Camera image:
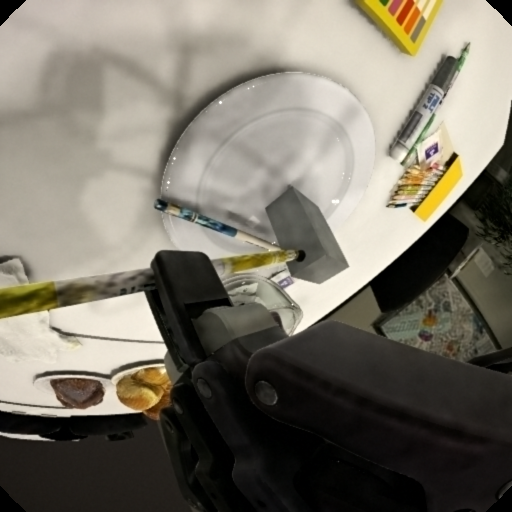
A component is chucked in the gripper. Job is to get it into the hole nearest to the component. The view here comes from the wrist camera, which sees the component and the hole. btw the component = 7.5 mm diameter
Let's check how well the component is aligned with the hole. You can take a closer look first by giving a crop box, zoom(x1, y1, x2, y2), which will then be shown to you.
zoom(230, 190, 330, 290)
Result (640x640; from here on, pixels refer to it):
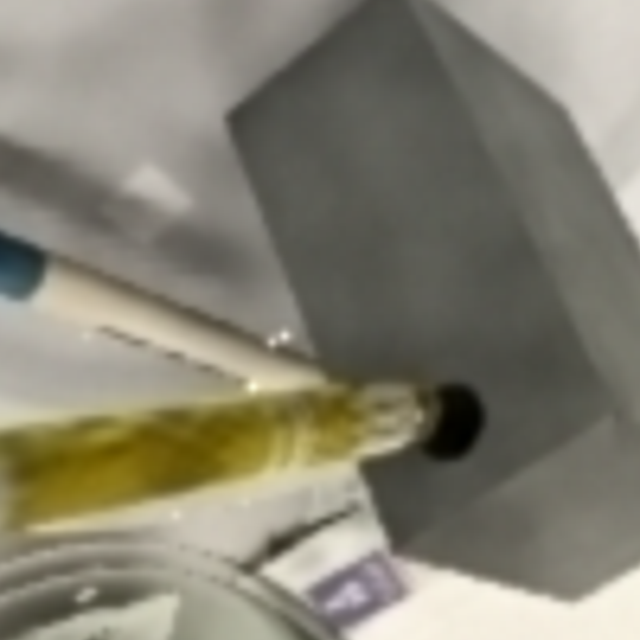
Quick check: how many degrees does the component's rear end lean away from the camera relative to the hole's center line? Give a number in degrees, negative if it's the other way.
-13
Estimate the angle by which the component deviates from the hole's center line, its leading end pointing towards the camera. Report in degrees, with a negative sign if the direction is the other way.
-13
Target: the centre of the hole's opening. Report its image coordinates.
(449, 422)
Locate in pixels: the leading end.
(413, 408)
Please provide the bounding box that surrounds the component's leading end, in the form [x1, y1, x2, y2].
[384, 375, 442, 440]
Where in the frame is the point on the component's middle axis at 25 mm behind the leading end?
(292, 429)
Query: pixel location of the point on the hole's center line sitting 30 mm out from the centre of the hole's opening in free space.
(281, 352)
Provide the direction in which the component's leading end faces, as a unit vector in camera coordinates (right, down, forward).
[0.57, -0.08, 0.82]
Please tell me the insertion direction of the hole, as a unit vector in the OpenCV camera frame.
[0.66, 0.22, 0.72]
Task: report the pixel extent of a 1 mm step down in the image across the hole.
9.2
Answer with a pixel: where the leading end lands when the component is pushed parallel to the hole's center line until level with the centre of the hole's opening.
(451, 423)
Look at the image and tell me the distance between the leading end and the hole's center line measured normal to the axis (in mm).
0.3
